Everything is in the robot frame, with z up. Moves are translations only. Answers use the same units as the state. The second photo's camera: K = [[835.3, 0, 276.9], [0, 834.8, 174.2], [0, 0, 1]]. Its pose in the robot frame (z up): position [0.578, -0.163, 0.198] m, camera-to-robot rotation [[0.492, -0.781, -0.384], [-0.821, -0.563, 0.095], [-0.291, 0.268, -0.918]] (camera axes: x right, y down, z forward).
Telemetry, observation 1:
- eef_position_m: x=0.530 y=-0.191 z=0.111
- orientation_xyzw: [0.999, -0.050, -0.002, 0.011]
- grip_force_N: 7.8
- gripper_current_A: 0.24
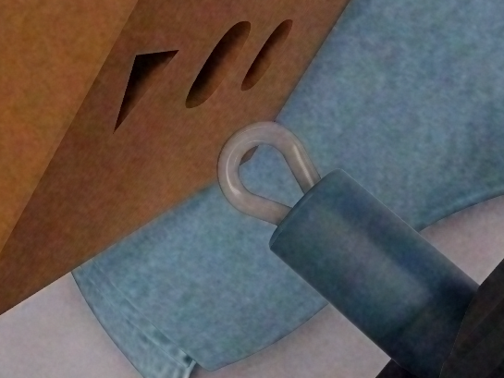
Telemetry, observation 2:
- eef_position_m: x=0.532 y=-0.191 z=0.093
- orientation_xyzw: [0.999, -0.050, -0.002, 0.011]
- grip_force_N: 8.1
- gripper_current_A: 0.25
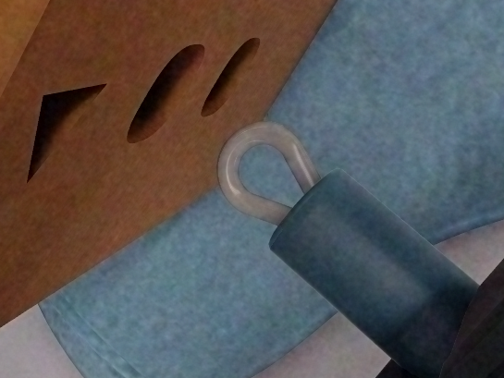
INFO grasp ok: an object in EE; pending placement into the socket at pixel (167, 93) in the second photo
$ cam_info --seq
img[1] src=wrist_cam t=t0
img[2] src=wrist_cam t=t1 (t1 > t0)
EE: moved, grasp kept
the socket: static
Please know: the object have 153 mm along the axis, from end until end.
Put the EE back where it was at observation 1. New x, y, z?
x=0.530 y=-0.191 z=0.111

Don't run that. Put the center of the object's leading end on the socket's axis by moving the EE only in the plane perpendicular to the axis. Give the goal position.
x=0.531 y=-0.191 z=0.090
